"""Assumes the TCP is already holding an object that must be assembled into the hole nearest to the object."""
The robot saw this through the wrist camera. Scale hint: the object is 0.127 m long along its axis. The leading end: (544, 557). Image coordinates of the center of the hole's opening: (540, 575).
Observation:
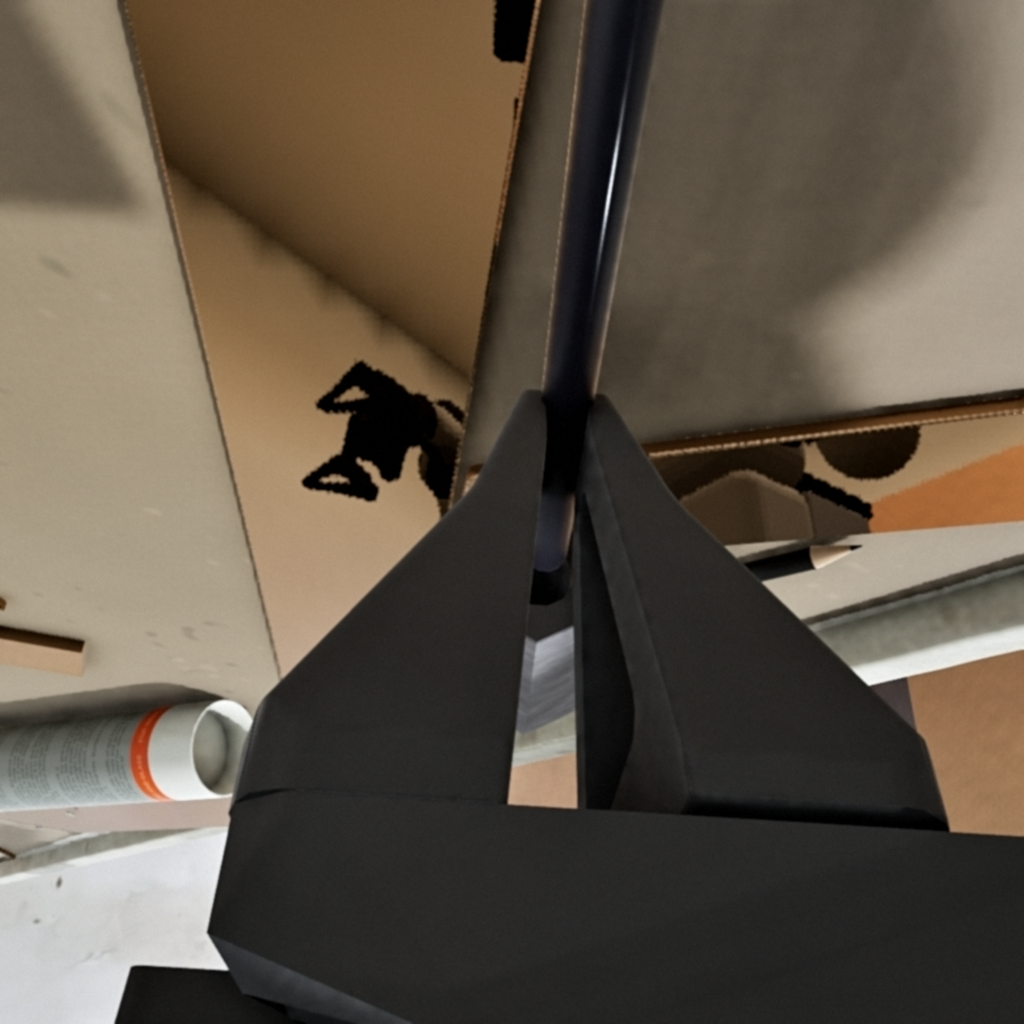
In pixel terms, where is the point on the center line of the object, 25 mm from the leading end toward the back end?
(557, 465)

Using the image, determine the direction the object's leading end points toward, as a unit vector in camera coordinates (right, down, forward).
[-0.05, 0.60, 0.80]

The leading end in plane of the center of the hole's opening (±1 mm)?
no

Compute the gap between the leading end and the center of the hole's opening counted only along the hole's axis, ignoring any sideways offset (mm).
3.7 mm

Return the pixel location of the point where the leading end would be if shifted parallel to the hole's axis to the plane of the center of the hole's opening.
(543, 566)

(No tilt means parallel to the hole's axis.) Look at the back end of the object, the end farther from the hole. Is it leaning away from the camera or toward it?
Away

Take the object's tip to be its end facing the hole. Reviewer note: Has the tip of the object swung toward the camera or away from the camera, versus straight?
The tip has swung 8.0° toward the camera.

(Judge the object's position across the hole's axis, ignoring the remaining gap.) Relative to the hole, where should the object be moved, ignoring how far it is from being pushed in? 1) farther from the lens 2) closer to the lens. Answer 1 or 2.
2

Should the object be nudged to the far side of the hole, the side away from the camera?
No
